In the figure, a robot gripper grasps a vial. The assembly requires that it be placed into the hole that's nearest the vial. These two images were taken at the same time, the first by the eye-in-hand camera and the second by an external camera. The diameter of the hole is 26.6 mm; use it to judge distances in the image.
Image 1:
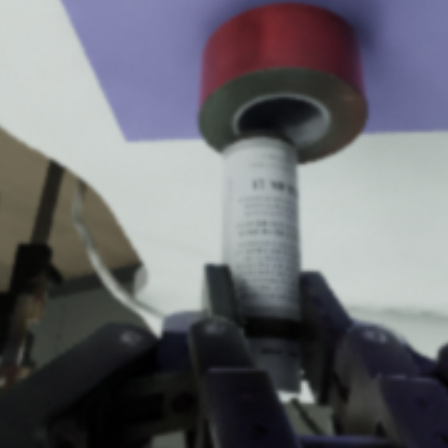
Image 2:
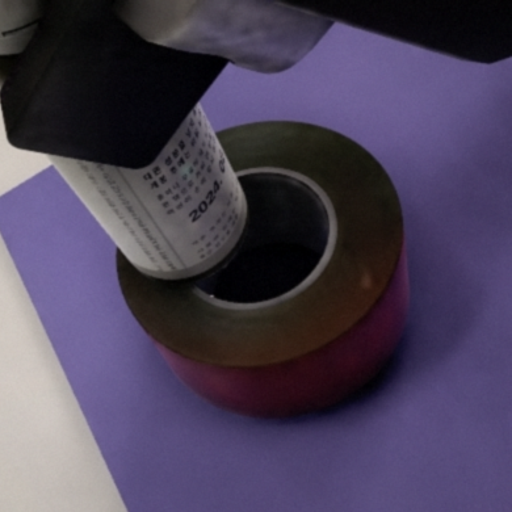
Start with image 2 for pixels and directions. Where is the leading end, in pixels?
(187, 229)

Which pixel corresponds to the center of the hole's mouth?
(252, 235)

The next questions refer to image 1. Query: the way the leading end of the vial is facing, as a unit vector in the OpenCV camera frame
[0.05, -0.93, 0.37]

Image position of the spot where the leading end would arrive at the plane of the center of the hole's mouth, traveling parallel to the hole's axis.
(259, 141)

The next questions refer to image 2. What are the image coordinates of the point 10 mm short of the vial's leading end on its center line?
(170, 202)

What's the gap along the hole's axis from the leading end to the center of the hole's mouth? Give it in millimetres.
1.8 mm

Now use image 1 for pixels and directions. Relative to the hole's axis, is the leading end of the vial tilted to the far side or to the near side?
Near side

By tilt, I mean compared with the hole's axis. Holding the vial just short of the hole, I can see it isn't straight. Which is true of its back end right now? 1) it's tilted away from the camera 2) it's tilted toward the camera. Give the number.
1

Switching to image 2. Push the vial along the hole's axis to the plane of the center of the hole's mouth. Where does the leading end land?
(190, 234)

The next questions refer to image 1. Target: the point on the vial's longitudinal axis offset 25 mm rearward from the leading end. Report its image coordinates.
(259, 217)

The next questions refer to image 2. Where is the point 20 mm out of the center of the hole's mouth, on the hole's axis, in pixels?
(226, 172)

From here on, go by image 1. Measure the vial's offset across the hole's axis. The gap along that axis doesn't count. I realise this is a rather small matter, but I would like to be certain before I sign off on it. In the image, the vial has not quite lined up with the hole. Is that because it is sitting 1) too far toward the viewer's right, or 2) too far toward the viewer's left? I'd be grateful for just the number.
2

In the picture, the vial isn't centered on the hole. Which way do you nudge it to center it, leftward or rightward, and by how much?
Rightward, 6.8 mm

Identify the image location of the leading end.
(259, 146)

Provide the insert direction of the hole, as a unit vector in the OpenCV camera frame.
[0.08, -0.90, 0.42]

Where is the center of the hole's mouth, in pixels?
(280, 124)

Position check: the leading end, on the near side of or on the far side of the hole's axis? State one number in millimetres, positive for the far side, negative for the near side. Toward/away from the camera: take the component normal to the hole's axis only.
9.4

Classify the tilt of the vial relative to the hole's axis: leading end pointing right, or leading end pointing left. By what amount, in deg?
1° left

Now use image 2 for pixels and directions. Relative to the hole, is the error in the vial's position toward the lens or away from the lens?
Away from the lens

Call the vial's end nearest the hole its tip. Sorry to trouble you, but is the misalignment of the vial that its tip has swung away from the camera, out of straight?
Yes

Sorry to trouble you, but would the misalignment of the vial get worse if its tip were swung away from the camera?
Yes
